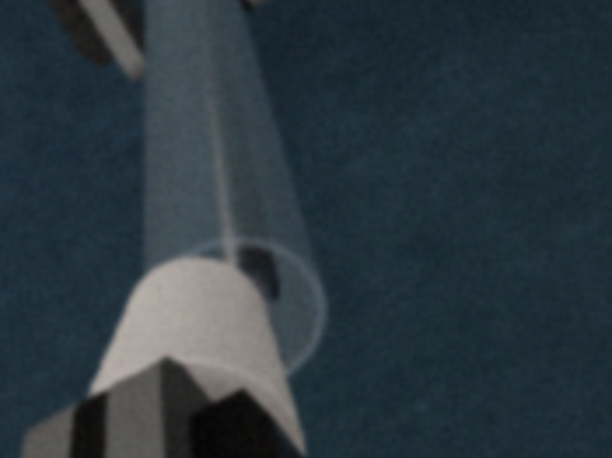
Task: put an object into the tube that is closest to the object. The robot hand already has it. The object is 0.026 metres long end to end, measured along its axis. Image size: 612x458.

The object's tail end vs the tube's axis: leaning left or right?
left
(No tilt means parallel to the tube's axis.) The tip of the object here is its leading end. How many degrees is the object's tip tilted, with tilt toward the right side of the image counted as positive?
4.1°
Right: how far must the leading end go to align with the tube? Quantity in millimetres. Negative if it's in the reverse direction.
4.3
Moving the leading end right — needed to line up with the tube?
yes
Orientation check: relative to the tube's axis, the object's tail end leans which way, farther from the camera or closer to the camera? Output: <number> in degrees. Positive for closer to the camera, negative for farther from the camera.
1.1
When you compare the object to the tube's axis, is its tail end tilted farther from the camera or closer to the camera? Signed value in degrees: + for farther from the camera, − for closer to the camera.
-1.1
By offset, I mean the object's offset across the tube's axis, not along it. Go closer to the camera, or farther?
Farther.
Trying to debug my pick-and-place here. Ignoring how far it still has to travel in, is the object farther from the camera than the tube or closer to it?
Closer
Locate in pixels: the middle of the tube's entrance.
[235, 320]
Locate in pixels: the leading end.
[196, 315]
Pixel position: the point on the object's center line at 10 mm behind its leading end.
[193, 364]
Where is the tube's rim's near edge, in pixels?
[228, 247]
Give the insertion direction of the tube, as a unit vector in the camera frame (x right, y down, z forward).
[0.00, -0.53, 0.85]
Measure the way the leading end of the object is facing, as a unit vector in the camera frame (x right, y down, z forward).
[0.08, -0.52, 0.85]
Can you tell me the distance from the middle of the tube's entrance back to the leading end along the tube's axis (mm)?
4.1
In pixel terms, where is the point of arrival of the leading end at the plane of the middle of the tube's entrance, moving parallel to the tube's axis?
[195, 297]
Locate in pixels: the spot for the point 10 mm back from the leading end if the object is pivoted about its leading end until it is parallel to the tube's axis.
[200, 365]
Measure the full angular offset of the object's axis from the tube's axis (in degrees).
4.2
